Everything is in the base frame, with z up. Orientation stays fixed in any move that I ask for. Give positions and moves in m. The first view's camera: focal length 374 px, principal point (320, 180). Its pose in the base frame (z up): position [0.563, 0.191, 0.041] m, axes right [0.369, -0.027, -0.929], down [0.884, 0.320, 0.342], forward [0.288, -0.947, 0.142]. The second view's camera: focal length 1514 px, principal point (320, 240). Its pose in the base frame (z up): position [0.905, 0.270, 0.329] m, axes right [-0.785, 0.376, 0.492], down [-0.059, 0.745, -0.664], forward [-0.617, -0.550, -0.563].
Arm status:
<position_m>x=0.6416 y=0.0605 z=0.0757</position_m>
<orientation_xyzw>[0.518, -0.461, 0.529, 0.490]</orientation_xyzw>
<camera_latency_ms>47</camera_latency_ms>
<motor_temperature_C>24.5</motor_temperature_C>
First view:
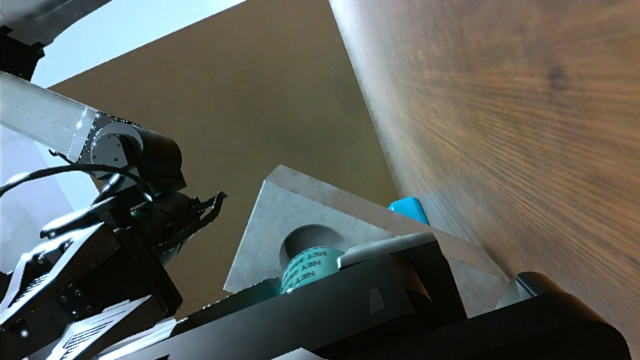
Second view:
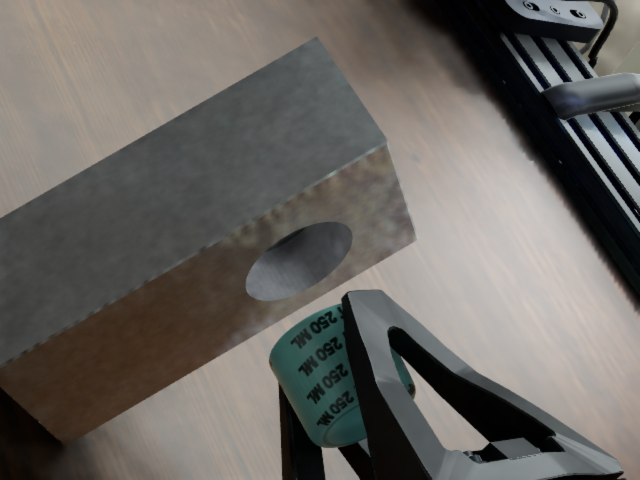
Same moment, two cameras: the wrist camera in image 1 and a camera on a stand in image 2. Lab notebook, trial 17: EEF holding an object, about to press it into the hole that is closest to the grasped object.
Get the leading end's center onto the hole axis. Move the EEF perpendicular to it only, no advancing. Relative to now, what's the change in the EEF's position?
x=-0.0025 y=-0.0003 z=0.0047
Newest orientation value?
[0.518, -0.461, 0.529, 0.490]
